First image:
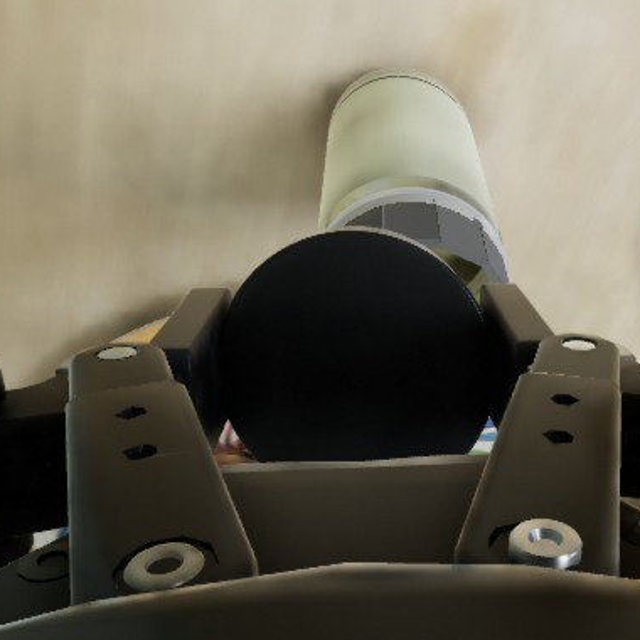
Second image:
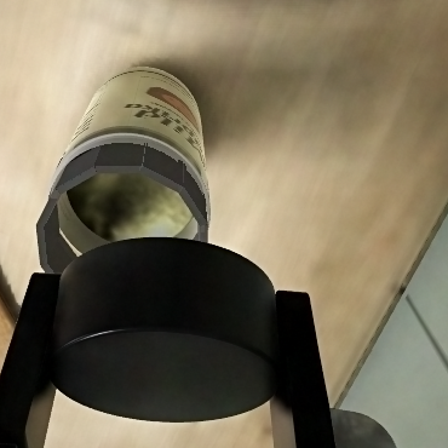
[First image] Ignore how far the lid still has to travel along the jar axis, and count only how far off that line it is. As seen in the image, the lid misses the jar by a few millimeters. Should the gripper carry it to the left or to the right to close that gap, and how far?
To the right, 11.6 mm
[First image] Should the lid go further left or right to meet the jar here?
right
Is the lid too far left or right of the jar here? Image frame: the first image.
left
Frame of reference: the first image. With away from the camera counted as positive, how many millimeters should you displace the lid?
5.1 mm
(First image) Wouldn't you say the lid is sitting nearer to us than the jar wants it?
Yes
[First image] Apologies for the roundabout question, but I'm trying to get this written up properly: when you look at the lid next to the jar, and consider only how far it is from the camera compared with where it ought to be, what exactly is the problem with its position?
It's too close to the camera
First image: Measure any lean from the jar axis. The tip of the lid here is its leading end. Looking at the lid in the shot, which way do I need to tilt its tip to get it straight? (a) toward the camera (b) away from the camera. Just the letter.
a
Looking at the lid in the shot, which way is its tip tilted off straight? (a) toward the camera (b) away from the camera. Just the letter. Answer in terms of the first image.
b
